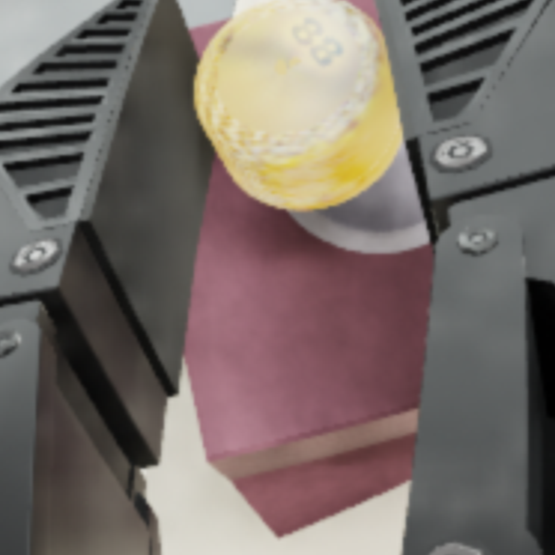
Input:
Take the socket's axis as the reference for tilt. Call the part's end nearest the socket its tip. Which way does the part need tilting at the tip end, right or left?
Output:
Left

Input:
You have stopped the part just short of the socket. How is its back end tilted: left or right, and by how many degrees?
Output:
Left, 9°

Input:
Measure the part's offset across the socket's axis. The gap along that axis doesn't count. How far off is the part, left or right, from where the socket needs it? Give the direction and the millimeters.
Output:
11 mm left

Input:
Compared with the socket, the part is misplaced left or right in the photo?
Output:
Left

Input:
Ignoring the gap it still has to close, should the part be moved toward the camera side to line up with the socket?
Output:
No
